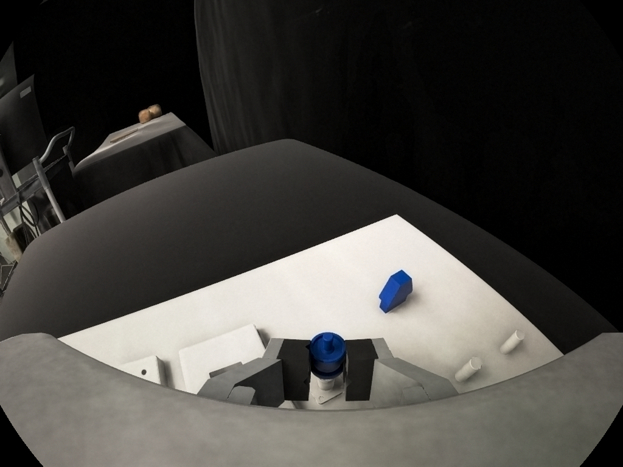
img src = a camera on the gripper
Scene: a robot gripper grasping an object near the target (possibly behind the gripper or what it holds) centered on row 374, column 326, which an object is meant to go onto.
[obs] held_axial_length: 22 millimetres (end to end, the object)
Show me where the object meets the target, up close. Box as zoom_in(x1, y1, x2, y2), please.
zoom_in(300, 320, 400, 420)
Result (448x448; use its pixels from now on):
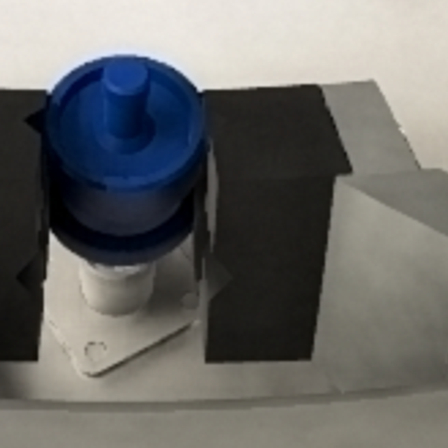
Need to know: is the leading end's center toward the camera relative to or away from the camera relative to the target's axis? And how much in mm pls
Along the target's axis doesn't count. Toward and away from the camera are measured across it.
Toward, 1.7 mm
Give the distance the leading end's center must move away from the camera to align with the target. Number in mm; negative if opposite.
1.7
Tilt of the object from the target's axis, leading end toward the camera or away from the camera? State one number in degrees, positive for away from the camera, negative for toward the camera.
-5
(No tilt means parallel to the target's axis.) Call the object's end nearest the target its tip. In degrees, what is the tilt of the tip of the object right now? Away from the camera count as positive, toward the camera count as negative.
-5°
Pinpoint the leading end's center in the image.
x=121, y=198
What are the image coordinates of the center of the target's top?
x=118, y=243
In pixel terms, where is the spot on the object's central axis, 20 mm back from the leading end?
x=126, y=84
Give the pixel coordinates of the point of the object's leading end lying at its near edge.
x=119, y=268
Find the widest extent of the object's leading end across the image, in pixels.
161 px
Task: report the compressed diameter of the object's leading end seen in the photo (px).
137 px
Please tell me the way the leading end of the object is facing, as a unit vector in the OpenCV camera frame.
[0.03, 0.84, 0.55]
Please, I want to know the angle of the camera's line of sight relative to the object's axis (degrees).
26°
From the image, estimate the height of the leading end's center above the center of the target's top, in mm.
17.9 mm
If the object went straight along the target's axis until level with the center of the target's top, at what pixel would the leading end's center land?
x=119, y=258
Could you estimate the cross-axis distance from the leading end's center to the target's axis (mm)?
1.8 mm
